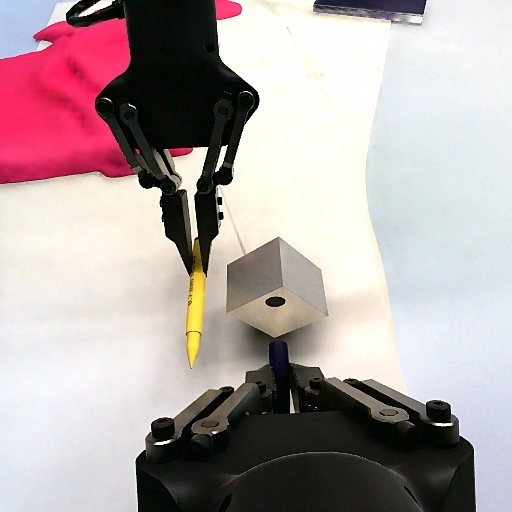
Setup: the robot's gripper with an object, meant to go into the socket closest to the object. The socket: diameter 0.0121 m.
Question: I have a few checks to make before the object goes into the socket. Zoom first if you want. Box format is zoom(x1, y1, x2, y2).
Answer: zoom(190, 270, 340, 420)
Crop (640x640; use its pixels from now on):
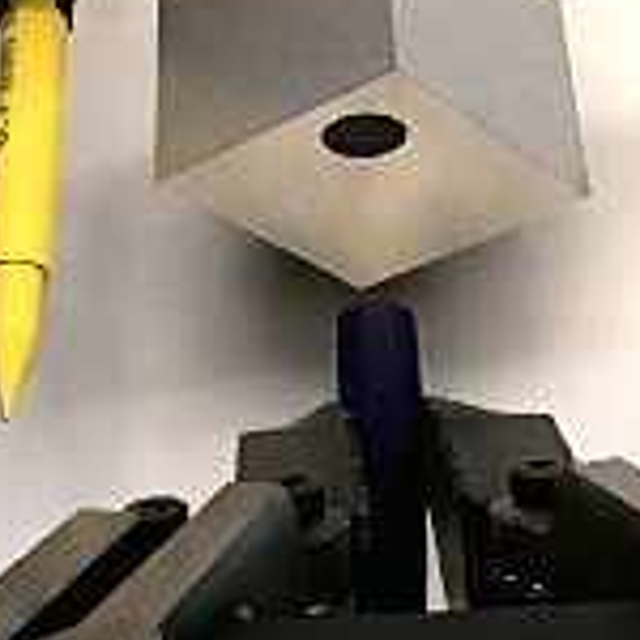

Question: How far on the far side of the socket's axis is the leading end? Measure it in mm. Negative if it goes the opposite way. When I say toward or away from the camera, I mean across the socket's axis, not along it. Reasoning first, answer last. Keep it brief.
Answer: Leading end at (374, 315), socket at (364, 136)
Gap along the axis ≈ 25.5 mm
Pushed straight in, it lands at (363, 147)
Its miss has a component of 11.4 px farther from the camera
Scale that way ≈ 3.69 px/mm
Offset = 11.4 / 3.69 = 3.1 mm
So: 3.1

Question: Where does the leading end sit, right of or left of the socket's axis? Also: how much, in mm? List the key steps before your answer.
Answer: Leading end at (374, 315), socket at (364, 136)
Gap along the axis ≈ 25.5 mm
Pushed straight in, it lands at (363, 147)
Its miss has a component of 2.2 px left
Scale that way ≈ 7.15 px/mm
Offset = 2.2 / 7.15 = 0.3 mm
So: 0.3 mm left

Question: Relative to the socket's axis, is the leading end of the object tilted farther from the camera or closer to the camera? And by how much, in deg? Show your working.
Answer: If it were straight, the object would be seen about 65° from end-on
It's seen about 73° from end-on
Its back end leans 73 - 65 = 8° farther from the camera, so its leading end points closer to the camera
So: 8° closer
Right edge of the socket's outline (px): (408, 133)
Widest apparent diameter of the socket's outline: 87 px
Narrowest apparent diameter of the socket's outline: 45 px
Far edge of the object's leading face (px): (375, 327)
